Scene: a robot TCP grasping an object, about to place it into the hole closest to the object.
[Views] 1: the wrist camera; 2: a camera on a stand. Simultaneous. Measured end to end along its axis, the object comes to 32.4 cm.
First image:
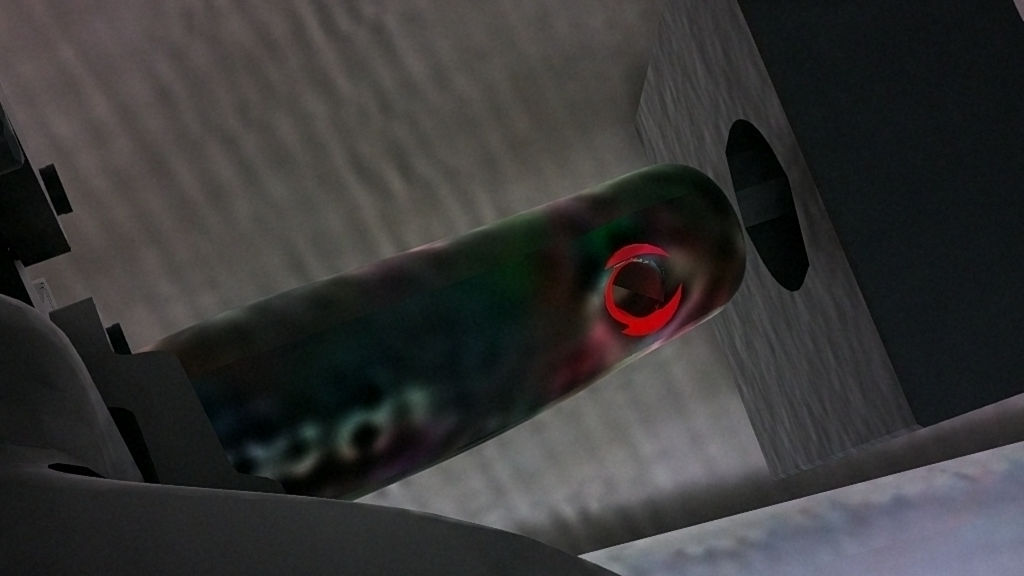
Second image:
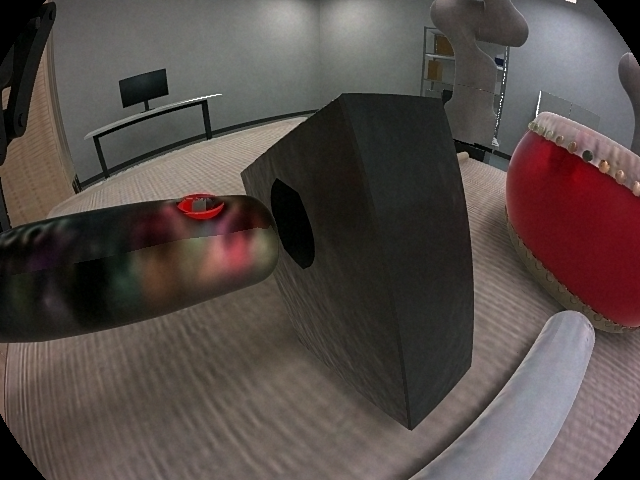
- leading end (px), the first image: (720,220)
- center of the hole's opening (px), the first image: (764,205)
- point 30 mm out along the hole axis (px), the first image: (583,266)
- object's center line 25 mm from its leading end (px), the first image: (580,285)
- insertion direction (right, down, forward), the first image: [0.95, -0.32, 0.07]
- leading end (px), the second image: (269,232)
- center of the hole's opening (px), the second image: (290,225)
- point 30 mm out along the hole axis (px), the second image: (200,259)
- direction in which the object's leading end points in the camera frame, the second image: [0.78, -0.22, 0.58]
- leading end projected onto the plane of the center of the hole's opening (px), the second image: (290,224)
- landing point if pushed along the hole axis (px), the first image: (765,205)
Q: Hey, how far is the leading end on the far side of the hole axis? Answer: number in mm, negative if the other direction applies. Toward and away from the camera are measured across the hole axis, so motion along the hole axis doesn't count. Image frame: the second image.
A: 0
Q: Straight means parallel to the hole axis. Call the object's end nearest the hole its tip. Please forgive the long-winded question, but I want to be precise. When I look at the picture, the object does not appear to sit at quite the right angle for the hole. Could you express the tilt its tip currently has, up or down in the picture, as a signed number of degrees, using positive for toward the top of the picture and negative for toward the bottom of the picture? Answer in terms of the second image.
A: -7°
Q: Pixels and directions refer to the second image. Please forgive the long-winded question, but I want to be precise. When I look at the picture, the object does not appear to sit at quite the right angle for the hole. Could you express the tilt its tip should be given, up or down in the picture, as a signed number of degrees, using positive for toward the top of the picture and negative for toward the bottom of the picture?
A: +7°
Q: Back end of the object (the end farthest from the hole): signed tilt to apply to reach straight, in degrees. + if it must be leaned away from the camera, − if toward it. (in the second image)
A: 9°
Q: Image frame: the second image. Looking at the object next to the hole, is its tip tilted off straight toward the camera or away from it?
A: Its tip is tilted off away from the camera.
